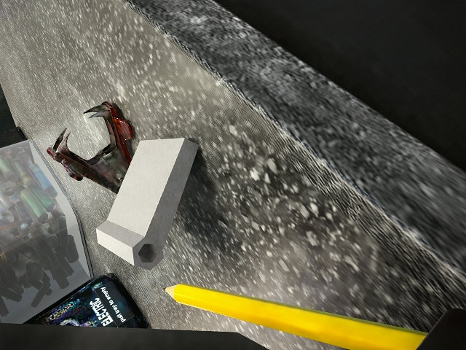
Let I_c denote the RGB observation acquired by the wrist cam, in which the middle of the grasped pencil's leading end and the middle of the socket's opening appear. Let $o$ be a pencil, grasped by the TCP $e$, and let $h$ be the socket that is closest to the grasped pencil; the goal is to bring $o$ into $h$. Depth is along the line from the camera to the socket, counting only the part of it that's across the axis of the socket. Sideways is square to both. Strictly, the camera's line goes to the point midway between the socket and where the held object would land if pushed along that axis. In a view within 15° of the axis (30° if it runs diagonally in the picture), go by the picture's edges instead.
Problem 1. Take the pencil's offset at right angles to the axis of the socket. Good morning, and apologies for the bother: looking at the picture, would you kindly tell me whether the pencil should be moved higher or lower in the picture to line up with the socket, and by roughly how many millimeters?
Higher, by 9.0 mm
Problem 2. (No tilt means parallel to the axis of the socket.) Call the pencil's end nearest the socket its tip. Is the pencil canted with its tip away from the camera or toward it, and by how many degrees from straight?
Tip toward the camera, 2.4°
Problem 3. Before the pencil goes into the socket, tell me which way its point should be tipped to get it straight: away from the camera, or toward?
Away
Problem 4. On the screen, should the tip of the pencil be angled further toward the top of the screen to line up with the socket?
Yes
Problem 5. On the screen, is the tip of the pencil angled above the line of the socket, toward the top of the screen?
No
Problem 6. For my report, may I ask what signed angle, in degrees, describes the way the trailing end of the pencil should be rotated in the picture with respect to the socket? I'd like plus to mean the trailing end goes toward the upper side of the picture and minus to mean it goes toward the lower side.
-9.3°
